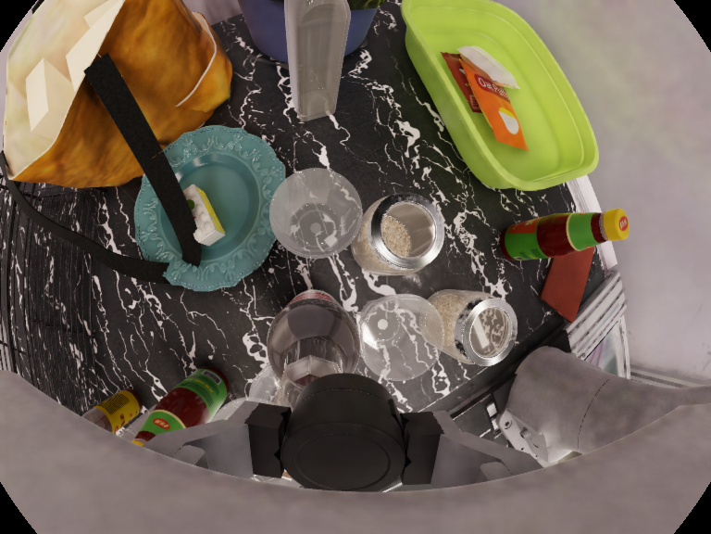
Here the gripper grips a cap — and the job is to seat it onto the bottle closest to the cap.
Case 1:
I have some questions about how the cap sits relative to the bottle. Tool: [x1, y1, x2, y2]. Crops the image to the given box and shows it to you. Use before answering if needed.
[220, 270, 440, 490]
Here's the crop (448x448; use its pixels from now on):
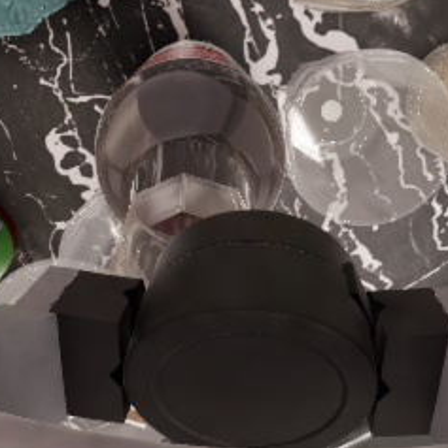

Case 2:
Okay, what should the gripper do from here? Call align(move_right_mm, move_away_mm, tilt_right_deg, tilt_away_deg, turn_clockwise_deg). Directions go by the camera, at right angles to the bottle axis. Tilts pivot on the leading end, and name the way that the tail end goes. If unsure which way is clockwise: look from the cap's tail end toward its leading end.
align(-10.7, 0.4, 9, -12, 0)

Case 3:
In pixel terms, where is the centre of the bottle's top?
(189, 281)

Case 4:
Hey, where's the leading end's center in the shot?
(255, 291)

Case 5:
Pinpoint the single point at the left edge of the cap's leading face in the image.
(154, 290)

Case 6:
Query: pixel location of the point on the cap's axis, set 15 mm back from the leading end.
(251, 356)

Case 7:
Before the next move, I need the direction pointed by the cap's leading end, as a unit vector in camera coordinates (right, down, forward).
[0.01, -0.19, 0.98]

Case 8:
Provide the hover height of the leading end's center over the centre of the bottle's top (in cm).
0.71

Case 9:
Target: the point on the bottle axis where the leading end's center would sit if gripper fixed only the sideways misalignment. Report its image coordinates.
(189, 300)

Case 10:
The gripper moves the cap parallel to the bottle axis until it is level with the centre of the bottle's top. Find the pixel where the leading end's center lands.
(251, 273)
